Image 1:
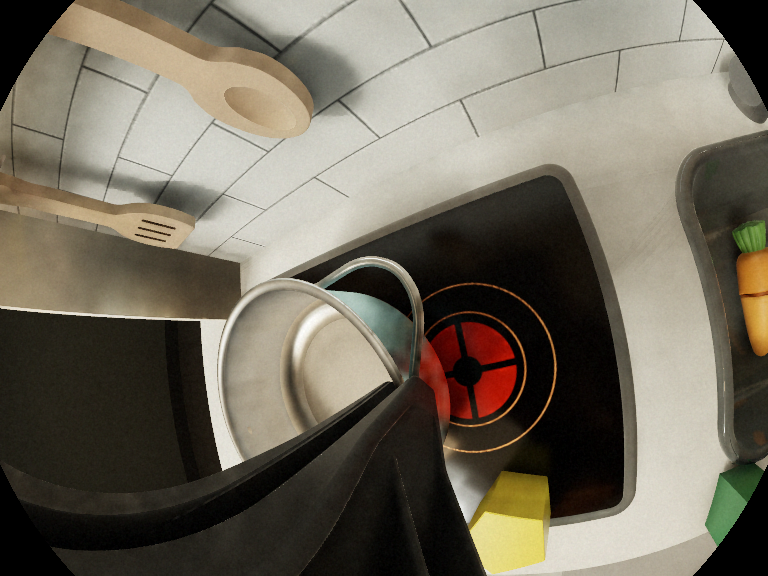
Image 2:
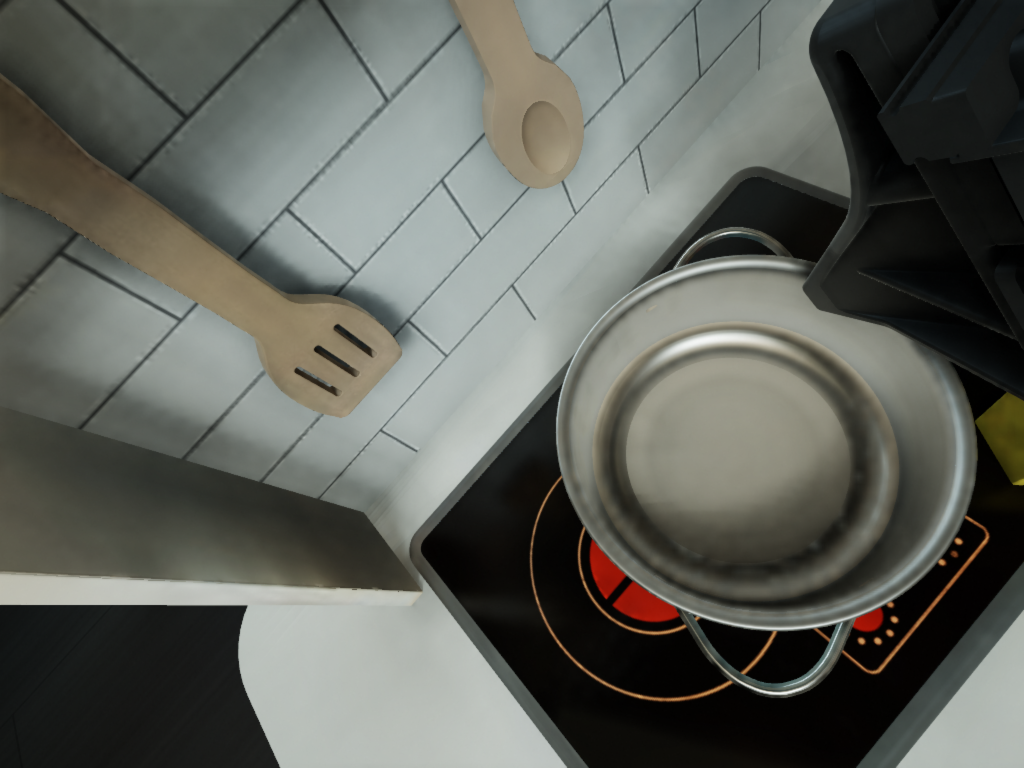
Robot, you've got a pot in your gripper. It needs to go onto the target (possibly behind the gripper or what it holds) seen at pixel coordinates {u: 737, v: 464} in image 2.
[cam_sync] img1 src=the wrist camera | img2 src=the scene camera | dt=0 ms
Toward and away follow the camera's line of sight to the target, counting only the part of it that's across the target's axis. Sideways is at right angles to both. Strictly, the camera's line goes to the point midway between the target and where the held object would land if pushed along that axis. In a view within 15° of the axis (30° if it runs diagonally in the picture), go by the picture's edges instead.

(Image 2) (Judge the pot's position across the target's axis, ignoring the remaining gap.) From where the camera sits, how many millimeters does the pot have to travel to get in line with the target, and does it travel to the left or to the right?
2.3 mm, to the right

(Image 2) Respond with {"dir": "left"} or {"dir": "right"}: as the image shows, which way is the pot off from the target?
{"dir": "left"}

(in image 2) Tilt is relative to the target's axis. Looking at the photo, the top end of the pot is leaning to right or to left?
right

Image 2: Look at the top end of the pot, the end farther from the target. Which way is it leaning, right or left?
Right

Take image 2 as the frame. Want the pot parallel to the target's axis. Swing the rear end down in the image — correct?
no

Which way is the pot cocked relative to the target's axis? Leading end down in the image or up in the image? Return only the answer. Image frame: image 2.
up

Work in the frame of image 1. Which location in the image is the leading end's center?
(357, 392)

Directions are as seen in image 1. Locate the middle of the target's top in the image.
(377, 389)

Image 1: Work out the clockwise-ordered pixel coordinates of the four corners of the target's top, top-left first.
(244, 298), (556, 170), (622, 505), (275, 489)

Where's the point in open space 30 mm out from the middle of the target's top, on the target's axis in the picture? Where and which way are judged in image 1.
(346, 399)

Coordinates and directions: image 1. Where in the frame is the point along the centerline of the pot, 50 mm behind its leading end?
(290, 422)

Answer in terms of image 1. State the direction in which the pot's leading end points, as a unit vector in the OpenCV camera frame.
[0.50, 0.02, 0.87]

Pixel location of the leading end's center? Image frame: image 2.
(731, 454)

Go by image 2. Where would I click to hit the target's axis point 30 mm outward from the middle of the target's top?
(736, 444)

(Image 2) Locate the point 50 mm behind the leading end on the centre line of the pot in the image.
(741, 423)

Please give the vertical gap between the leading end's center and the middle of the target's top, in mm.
17.3 mm

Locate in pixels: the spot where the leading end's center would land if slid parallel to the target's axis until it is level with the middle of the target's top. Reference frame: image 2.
(732, 465)

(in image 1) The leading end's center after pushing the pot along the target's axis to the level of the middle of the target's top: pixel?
(374, 387)
